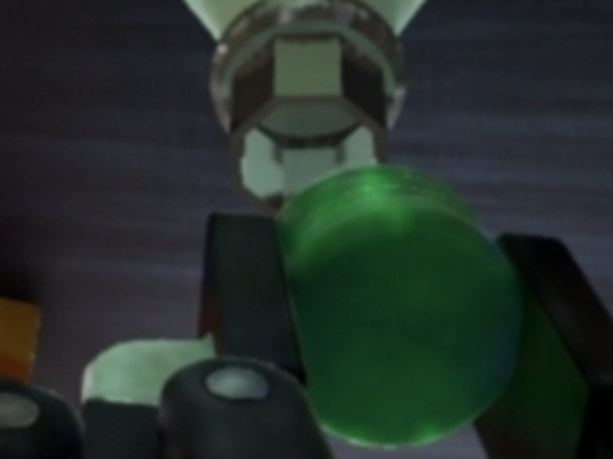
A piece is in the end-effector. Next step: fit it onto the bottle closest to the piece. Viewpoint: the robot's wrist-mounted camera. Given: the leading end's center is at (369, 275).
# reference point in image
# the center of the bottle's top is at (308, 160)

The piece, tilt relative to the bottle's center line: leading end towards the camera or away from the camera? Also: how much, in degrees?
Away, 20°
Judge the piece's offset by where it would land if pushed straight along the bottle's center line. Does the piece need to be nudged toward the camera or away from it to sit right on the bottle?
Away from it
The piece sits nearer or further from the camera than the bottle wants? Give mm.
Nearer, 3 mm.
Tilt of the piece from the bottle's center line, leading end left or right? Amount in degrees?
Left, 8°
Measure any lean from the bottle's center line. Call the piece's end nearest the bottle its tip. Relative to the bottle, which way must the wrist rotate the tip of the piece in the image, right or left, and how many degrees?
Right, 8 degrees
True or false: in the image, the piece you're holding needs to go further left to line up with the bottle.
True
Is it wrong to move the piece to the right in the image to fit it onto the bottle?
Yes
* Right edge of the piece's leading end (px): (485, 265)
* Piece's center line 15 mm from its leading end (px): (394, 323)
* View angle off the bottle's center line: 35°
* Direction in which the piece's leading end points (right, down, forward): [-0.05, -0.32, 0.95]
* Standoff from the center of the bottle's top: 26 mm
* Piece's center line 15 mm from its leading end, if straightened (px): (374, 368)
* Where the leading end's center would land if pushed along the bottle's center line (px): (361, 140)
